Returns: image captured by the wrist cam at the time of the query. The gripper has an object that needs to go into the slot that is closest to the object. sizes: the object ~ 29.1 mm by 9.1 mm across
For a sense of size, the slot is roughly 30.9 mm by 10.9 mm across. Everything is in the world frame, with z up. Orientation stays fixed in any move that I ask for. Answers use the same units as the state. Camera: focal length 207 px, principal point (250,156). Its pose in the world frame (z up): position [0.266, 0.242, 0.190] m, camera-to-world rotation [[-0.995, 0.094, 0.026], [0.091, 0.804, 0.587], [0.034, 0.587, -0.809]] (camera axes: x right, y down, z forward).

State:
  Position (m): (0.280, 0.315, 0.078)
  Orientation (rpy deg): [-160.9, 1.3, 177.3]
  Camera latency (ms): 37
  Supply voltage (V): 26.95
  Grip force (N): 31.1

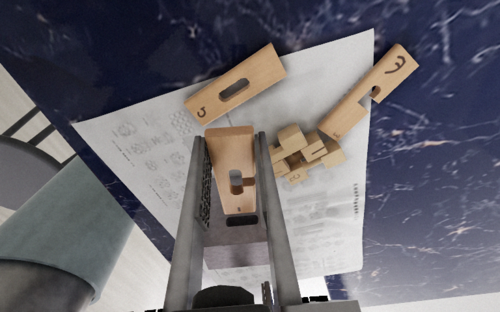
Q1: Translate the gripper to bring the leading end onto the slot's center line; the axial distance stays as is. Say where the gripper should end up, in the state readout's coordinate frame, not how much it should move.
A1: (0.280, 0.315, 0.078)

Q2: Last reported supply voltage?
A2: 26.95 V

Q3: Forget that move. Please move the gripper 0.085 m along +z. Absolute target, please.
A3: (0.280, 0.315, 0.163)
